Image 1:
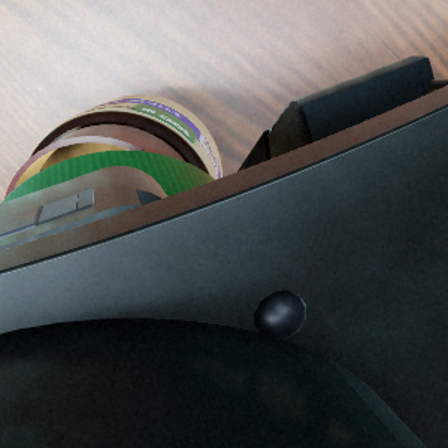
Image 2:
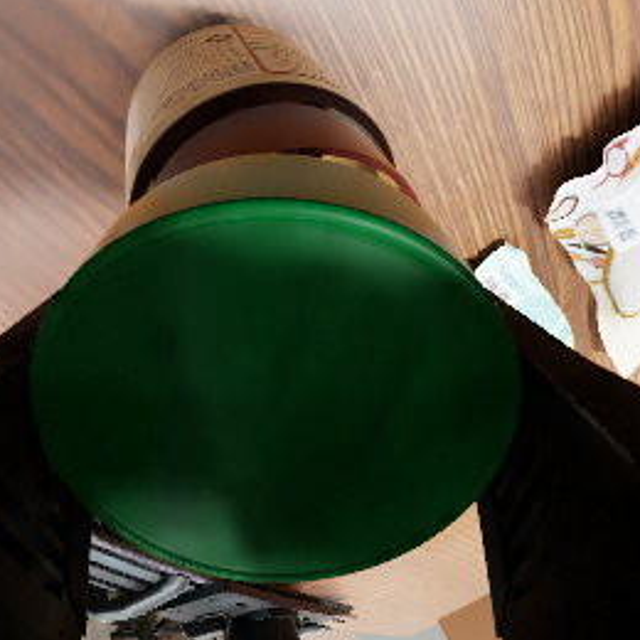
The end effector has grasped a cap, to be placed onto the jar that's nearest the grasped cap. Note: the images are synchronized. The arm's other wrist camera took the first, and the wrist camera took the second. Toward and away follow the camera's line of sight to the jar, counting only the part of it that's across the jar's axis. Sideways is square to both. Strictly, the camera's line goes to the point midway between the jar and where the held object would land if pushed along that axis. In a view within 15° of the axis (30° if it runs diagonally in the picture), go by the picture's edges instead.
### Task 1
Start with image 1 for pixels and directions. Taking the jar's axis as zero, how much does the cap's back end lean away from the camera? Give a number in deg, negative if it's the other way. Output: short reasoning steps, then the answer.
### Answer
Leading end at (116, 277)
10 mm back along its center line: (122, 303)
If it were straight, that would be at (107, 295)
The difference has a component of 0.8 px away from the camera
At about 3.79 px/mm, that's 0.8 / 3.79 = 0.2 mm
Its back end leans asin(0.2 / 10) = 1° that way, so its leading end points toward the camera
Answer: 1

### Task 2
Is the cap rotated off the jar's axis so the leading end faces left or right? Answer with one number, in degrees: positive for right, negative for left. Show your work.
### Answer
Leading end at (116, 277)
10 mm back along its center line: (122, 303)
If it were straight, that would be at (107, 295)
The difference has a component of 16.6 px right
At about 4.44 px/mm, that's 16.6 / 4.44 = 3.7 mm
Its back end leans asin(3.7 / 10) = 22° that way, so its leading end points left
Answer: -22

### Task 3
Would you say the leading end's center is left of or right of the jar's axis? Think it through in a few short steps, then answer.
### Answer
Leading end at (116, 277), jar at (96, 237)
Gap along the axis ≈ 23.2 mm
Pushed straight on, it lands at (134, 243)
Its miss has a component of 35.0 px right
Scale that way ≈ 3.56 px/mm
Offset = 35.0 / 3.56 = 9.8 mm
Answer: Right
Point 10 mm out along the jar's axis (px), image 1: (87, 250)
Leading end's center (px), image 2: (276, 354)
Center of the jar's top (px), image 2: (296, 276)
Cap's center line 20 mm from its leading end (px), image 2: (274, 429)
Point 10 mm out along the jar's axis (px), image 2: (310, 308)
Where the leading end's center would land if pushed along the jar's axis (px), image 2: (247, 269)
